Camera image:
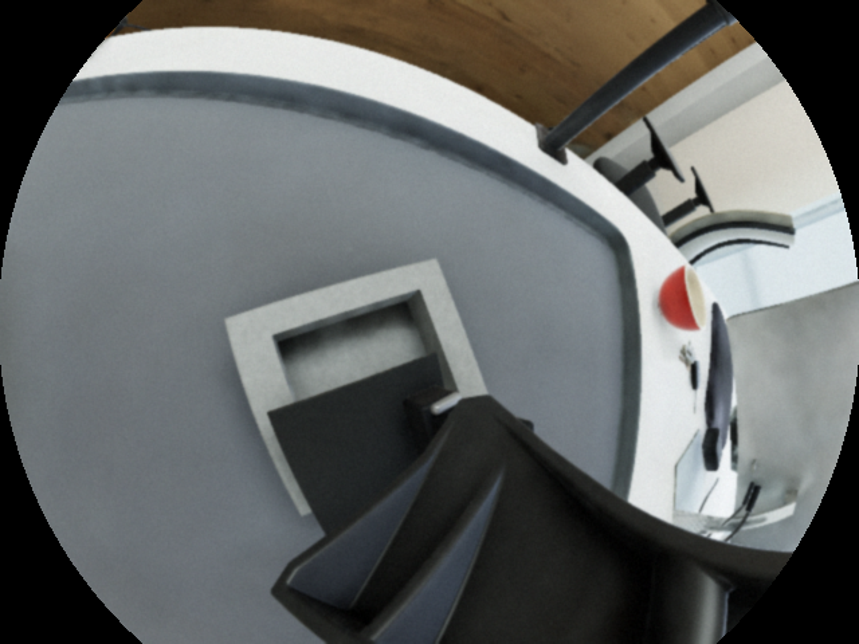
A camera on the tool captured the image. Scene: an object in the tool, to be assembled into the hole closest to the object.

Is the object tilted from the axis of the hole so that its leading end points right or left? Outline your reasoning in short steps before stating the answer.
Leading end at (379, 448)
10 mm back along its center line: (390, 457)
If it were straight, that would be at (385, 453)
The difference has a component of 5.1 px right
At about 2.61 px/mm, that's 5.1 / 2.61 = 2.0 mm
Its back end leans asin(2.0 / 10) = 12° that way, so its leading end points left
Answer: Left
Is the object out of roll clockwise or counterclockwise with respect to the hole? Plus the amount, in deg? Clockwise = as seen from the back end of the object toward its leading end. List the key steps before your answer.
Across its leading end, its midline runs from (297, 482) to (448, 414)
Matched to the hole, that would run from (298, 485) to (447, 411)
So it's rolled about 2° clockwise
Answer: 2 deg clockwise
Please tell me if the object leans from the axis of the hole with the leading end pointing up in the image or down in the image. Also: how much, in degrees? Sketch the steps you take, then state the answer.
Leading end at (379, 448)
10 mm back along its center line: (390, 457)
If it were straight, that would be at (385, 453)
The difference has a component of 4.5 px down in the image
At about 2.55 px/mm, that's 4.5 / 2.55 = 1.8 mm
Its back end leans asin(1.8 / 10) = 10° that way, so its leading end points up in the image
Answer: 10 deg up
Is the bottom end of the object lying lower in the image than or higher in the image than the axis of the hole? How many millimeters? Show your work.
Leading end at (379, 448), hole at (373, 375)
Gap along the axis ≈ 11.3 mm
Pushed straight in, it lands at (373, 443)
Its miss has a component of 67.5 px down in the image
Scale that way ≈ 2.27 px/mm
Offset = 67.5 / 2.27 = 29.7 mm
Answer: 29.7 mm lower
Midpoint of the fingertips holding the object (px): (494, 427)
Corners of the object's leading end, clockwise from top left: (266, 411), (434, 351), (459, 466), (326, 536)
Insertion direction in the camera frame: [-0.39, 0.20, 0.90]
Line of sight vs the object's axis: 33 deg
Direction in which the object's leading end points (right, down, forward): [-0.55, 0.00, 0.83]
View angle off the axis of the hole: 12 deg
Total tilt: 15 deg
